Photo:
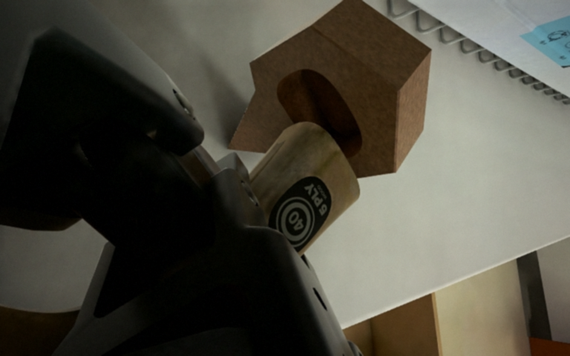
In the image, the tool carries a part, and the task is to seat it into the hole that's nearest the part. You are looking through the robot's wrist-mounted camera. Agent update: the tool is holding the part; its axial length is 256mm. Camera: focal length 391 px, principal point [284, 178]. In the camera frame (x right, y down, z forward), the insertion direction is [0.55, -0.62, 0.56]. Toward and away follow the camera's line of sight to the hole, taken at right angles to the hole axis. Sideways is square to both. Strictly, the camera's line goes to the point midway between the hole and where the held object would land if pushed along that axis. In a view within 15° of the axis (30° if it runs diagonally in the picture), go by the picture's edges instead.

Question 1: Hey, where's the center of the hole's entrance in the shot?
[319, 117]

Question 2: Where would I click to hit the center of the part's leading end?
[323, 163]

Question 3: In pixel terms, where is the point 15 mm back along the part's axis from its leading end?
[298, 188]

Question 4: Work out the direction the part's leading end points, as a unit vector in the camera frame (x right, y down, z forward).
[0.58, -0.56, 0.59]

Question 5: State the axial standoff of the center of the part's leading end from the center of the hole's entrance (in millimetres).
8.5

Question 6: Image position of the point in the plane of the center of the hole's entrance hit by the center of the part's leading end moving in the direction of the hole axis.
[335, 149]

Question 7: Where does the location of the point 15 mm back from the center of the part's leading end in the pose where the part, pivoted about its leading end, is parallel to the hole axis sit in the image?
[300, 191]

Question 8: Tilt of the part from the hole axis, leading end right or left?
right

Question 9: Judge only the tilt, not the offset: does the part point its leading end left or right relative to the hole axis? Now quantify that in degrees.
3° right

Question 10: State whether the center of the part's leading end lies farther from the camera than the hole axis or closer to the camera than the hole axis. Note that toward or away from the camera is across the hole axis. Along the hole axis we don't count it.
farther

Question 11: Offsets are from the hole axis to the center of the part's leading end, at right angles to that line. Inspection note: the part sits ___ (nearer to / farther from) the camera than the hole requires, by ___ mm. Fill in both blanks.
Farther from, 7.0 mm

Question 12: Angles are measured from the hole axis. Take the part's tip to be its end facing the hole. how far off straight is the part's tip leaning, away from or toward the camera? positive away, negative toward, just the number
+2°

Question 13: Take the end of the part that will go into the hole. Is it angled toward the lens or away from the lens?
Away from the lens

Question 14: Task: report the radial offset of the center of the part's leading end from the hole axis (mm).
13.3
